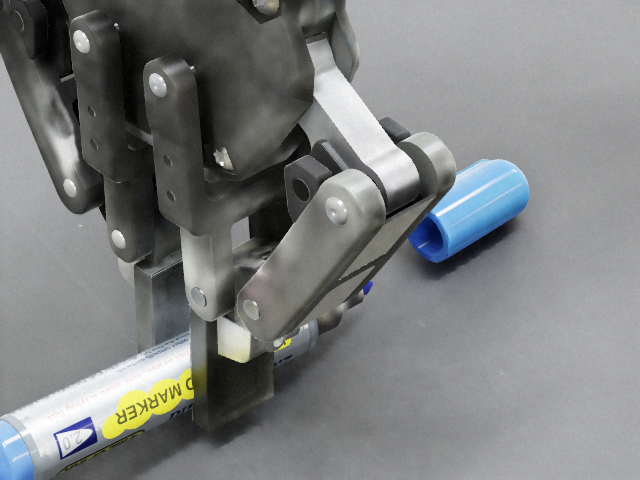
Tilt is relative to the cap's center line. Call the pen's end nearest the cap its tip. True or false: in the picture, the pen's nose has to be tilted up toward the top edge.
True
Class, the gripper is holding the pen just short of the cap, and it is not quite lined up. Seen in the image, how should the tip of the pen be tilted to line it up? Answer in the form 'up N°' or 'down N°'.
up 5°
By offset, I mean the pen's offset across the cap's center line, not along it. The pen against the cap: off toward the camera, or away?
toward the camera
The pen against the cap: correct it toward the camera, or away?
away
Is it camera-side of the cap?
Yes.
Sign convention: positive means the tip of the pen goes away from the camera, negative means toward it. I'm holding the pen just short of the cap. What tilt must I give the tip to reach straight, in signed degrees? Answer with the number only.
-4
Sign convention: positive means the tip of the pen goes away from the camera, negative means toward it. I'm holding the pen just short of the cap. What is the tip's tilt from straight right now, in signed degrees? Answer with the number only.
4
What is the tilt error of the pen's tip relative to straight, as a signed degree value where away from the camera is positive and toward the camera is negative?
+4°
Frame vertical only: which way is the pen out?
Toward the bottom
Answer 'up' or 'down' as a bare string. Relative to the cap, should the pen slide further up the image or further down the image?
up
